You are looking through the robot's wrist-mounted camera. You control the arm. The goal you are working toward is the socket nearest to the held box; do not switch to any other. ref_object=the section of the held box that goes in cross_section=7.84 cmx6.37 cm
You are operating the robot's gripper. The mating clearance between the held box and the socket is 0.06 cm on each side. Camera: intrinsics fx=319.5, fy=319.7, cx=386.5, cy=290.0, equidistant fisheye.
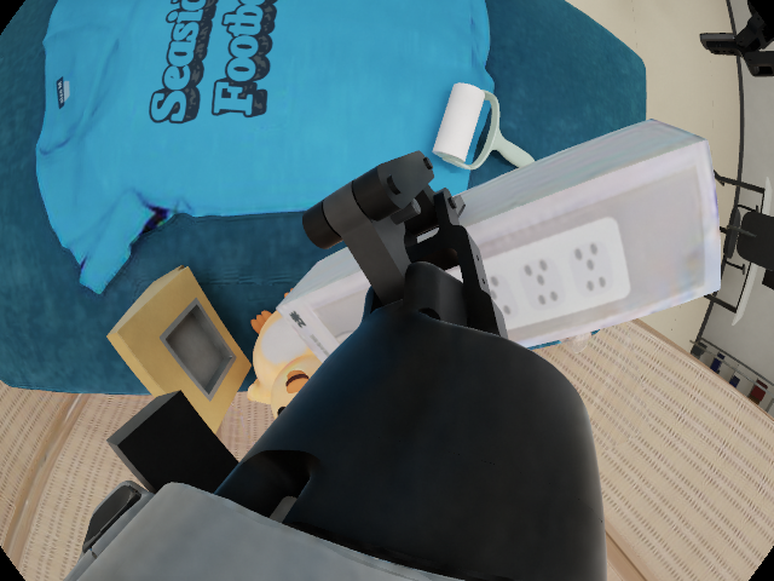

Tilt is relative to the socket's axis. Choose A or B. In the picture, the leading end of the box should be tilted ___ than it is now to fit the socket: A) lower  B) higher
B
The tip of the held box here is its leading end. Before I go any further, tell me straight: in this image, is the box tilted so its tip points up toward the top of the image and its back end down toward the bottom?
No
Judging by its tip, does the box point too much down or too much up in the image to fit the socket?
down
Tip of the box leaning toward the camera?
No
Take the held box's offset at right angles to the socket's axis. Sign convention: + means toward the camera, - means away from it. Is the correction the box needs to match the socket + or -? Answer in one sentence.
The correction is -.
